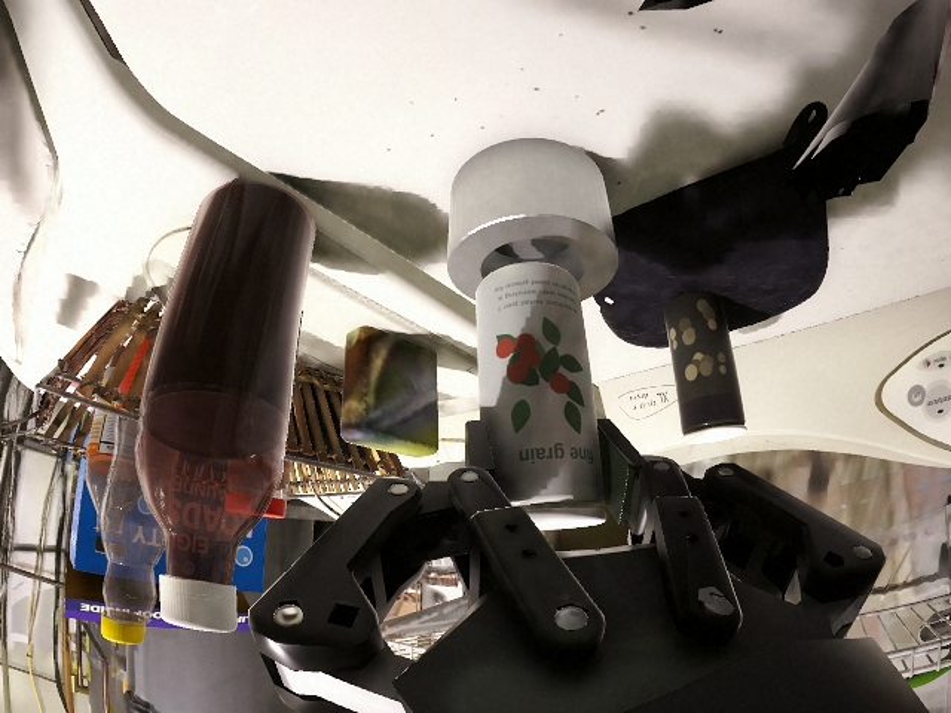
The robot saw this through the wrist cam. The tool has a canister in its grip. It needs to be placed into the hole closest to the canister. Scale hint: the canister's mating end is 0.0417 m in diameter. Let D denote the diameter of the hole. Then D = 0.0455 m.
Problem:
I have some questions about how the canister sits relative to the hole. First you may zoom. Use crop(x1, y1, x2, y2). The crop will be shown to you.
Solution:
crop(290, 120, 780, 610)
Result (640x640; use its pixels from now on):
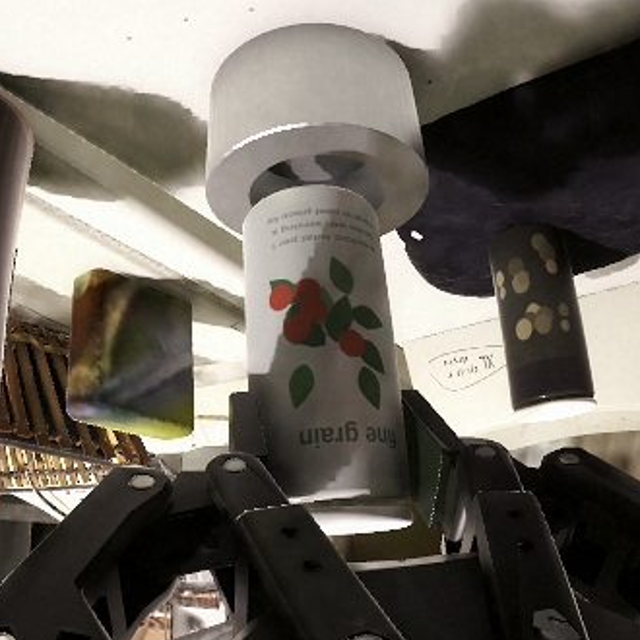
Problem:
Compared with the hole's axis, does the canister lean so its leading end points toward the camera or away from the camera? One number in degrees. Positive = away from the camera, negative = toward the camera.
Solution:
0.5
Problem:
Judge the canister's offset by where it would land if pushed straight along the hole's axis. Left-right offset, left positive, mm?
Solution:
3.0 mm
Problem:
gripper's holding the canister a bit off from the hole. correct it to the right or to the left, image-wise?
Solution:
to the right
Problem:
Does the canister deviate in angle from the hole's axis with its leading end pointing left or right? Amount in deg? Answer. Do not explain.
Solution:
1.2° left
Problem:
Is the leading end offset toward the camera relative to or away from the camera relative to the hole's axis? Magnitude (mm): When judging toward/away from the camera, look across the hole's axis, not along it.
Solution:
8.1 mm toward
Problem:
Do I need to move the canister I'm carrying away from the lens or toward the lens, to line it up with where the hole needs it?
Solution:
I need to move it away from the lens.
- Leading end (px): (309, 220)
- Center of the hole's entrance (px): (317, 196)
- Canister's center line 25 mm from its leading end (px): (315, 294)
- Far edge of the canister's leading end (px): (312, 252)
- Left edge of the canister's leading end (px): (244, 225)
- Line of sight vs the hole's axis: 56.2°
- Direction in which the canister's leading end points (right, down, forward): [-0.01, -0.91, 0.41]
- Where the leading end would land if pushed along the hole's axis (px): (307, 182)
